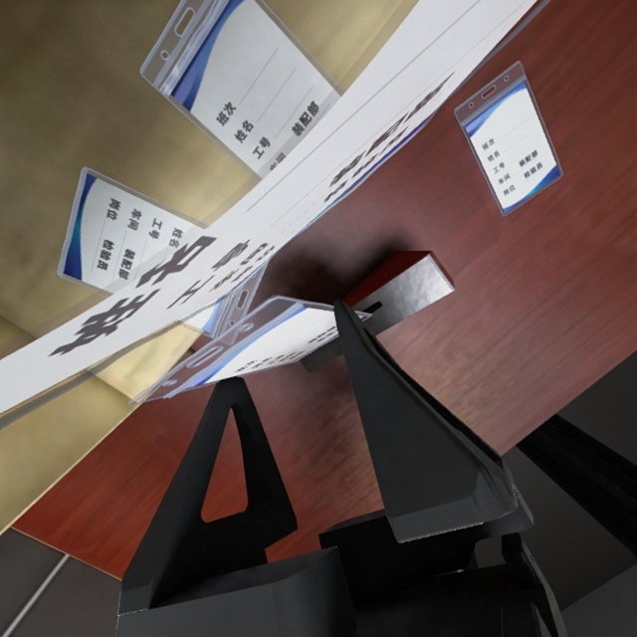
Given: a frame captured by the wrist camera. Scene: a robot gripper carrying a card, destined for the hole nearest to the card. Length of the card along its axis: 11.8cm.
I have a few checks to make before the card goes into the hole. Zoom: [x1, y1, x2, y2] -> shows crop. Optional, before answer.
[90, 300, 420, 630]
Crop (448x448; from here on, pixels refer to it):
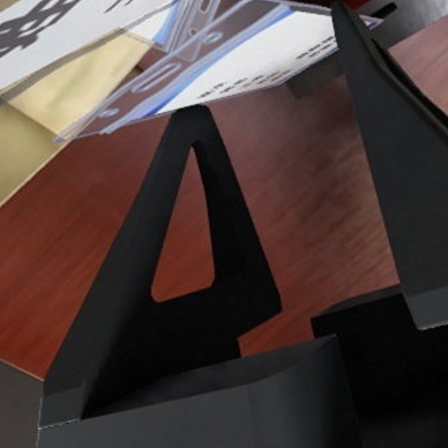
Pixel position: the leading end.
[327, 54]
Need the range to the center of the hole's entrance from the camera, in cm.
20.5 cm
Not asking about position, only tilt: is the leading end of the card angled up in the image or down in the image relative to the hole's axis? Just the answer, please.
Down
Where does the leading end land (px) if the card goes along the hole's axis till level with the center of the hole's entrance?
[344, 38]
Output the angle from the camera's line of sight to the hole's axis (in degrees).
28 deg
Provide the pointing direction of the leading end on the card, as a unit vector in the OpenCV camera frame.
[0.41, 0.03, 0.91]
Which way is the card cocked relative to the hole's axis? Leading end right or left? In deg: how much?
0 deg
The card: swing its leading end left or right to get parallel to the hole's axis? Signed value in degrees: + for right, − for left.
0
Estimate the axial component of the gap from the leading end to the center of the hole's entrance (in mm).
26.0 mm
